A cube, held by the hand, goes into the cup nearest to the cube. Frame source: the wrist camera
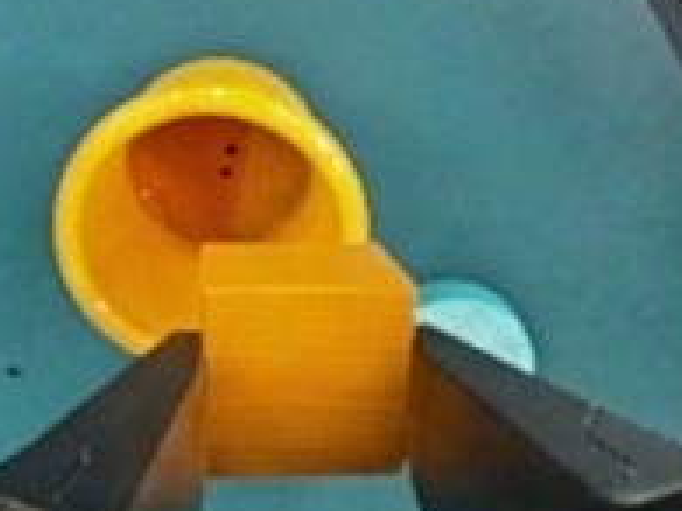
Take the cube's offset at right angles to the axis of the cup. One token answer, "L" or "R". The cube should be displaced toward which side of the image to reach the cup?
L
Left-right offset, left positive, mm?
-14 mm
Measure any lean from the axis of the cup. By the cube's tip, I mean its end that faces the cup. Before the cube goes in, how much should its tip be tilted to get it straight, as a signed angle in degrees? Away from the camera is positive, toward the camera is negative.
-11°
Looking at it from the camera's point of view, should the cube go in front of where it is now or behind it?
behind
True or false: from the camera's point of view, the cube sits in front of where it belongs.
True
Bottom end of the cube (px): (289, 325)
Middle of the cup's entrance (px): (209, 242)
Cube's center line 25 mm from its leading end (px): (308, 387)
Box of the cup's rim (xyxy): [77, 112, 342, 357]
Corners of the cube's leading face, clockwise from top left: (202, 242), (377, 241), (369, 401), (203, 404)
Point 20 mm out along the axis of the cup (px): (203, 288)
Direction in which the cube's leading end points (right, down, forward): [-0.01, -0.19, 0.98]
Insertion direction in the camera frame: [0.04, -0.37, 0.93]
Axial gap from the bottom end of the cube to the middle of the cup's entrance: 37 mm
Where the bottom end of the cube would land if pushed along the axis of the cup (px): (281, 229)
